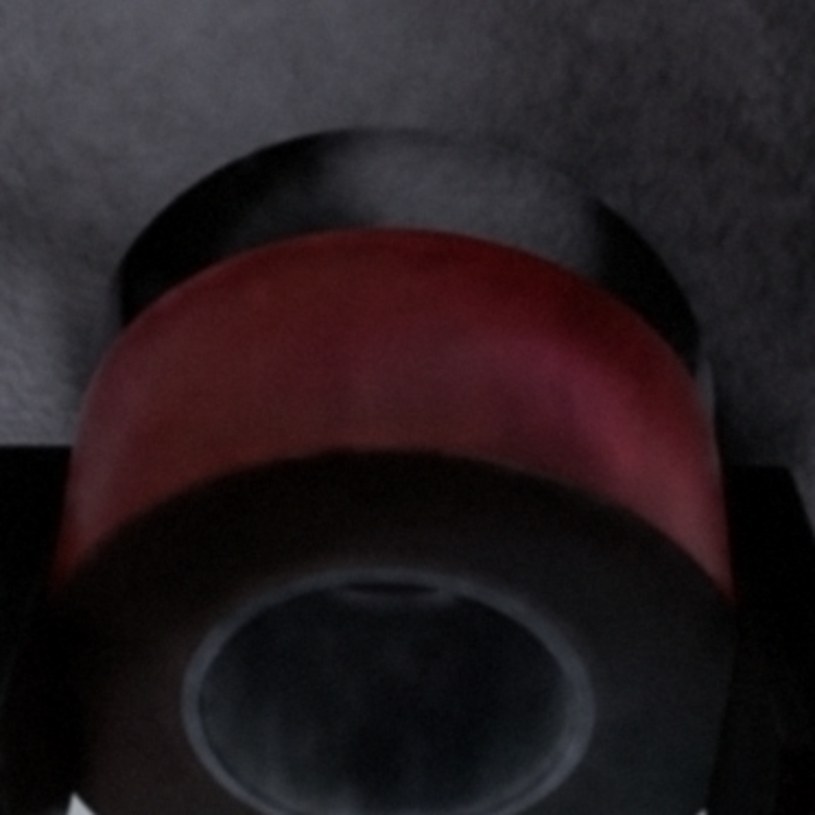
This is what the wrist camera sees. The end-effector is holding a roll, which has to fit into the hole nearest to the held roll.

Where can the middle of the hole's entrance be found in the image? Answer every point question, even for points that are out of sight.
[399, 413]
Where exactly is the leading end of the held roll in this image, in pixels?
[396, 478]
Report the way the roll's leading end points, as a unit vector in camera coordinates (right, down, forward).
[0.01, -0.64, 0.77]
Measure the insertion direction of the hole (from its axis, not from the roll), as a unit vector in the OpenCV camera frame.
[0.05, -0.49, 0.87]
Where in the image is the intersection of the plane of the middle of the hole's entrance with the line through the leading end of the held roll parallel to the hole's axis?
[404, 415]
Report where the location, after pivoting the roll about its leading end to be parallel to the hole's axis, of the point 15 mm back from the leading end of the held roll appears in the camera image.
[384, 586]
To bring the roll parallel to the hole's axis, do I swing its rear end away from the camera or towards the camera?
Towards
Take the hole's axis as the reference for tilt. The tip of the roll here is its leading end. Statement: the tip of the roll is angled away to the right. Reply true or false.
false
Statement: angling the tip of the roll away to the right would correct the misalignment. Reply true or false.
true
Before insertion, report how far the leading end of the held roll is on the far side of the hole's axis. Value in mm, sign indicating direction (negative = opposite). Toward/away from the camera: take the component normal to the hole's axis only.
0
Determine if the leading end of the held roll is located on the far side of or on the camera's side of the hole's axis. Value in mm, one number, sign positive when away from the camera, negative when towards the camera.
0
